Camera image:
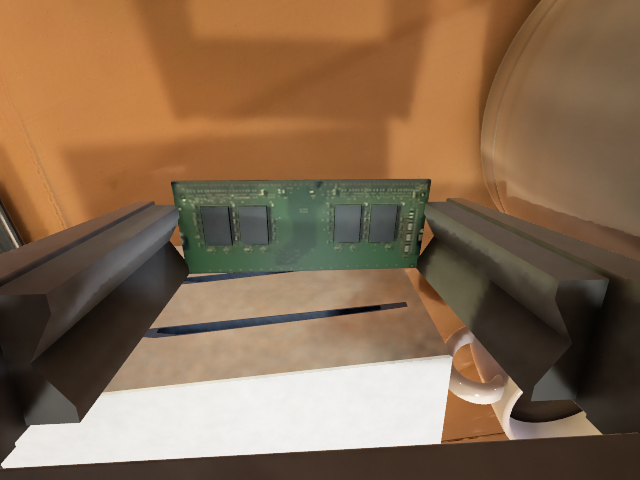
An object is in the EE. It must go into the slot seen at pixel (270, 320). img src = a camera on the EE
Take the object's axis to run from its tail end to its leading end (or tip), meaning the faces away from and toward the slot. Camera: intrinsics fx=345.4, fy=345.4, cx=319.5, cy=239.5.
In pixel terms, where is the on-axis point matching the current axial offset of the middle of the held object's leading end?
[262, 277]
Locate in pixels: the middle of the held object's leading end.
[305, 270]
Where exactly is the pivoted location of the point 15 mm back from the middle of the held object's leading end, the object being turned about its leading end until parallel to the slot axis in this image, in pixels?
[300, 226]
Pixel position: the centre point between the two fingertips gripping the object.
[304, 229]
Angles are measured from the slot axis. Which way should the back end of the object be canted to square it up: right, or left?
It should be canted left.
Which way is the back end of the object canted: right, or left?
It's canted right.
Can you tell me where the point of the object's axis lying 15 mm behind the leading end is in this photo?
[304, 225]
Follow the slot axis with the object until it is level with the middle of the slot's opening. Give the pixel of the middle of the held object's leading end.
[309, 313]
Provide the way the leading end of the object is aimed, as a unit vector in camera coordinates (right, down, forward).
[-0.01, 0.90, 0.44]
